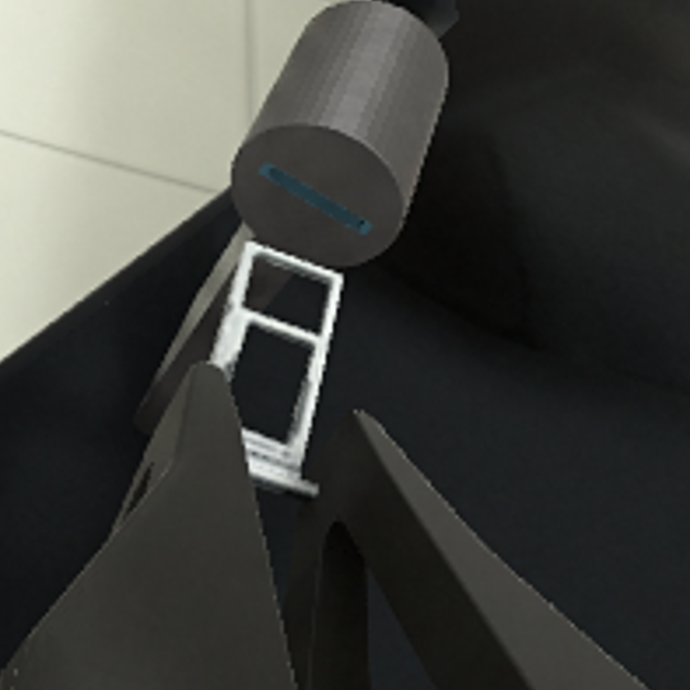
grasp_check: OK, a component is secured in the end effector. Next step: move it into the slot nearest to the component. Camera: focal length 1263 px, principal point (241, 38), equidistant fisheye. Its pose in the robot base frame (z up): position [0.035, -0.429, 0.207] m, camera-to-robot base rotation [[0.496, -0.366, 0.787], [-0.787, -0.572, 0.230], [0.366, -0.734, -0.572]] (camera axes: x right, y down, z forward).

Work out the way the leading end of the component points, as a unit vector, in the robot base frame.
[0.87, 0.40, 0.29]
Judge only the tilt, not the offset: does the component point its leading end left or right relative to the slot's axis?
left
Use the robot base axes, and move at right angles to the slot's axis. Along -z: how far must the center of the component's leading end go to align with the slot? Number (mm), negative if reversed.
0
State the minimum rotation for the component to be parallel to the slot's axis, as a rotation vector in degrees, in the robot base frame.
[-4, 16, -11]
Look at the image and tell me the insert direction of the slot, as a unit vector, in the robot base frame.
[0.97, 0.23, 0.00]
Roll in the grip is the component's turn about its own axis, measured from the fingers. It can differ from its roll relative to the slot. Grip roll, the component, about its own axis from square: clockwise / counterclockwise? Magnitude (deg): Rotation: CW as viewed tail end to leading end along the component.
0°
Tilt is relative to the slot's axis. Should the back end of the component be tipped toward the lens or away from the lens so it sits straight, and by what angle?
Toward the lens, 18°
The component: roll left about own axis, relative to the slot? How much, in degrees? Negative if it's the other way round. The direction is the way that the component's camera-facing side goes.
0
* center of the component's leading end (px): (294, 258)
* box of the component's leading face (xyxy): [243, 238, 343, 278]
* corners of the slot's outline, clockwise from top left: (272, 165), (365, 221), (357, 230), (265, 175)
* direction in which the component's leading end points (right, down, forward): [0.22, -0.76, 0.61]
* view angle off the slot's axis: 40°
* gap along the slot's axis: 14 mm
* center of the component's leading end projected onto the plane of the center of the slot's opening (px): (320, 199)
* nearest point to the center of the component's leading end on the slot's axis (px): (289, 258)
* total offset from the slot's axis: 1 mm
